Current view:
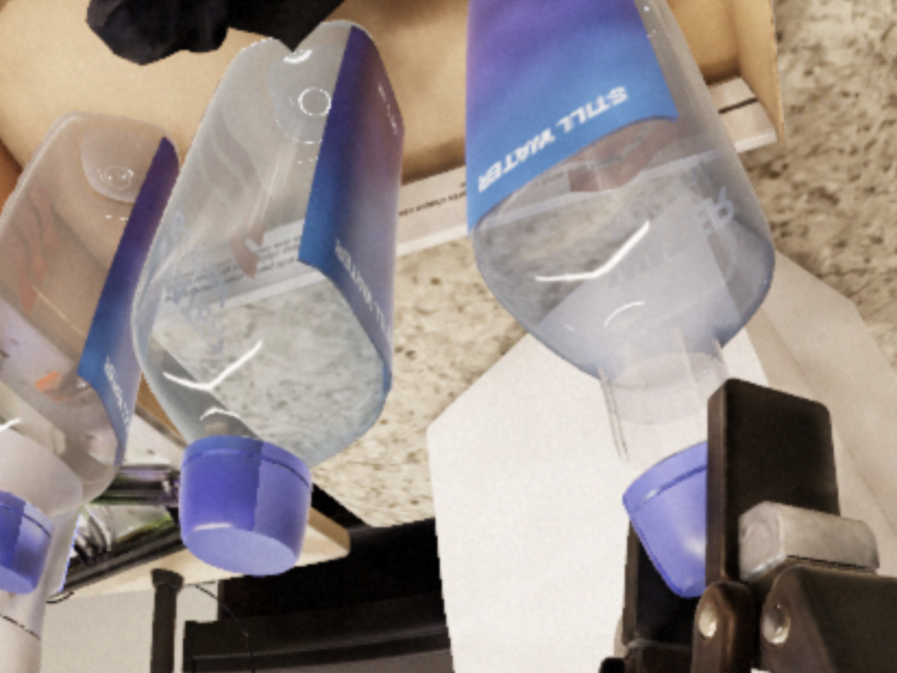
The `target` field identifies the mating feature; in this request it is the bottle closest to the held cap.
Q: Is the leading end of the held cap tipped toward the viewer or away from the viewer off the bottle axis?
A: toward
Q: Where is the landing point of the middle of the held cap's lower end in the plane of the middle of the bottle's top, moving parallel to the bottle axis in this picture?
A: [691, 442]
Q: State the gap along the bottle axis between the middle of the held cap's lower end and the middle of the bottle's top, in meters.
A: 0.006 m
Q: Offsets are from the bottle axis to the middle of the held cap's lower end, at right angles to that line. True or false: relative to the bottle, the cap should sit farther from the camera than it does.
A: False
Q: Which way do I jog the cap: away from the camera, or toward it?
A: toward
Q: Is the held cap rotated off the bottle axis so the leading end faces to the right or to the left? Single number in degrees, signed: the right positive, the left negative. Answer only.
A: -8
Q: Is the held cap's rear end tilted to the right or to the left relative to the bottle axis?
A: right
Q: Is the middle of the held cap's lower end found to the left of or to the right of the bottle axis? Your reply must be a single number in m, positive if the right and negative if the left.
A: 0.002
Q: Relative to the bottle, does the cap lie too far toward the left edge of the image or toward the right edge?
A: It lies too far toward the right edge.
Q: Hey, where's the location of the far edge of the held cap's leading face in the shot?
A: [702, 489]
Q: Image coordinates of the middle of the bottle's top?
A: [680, 440]
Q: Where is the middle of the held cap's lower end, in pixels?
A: [698, 468]
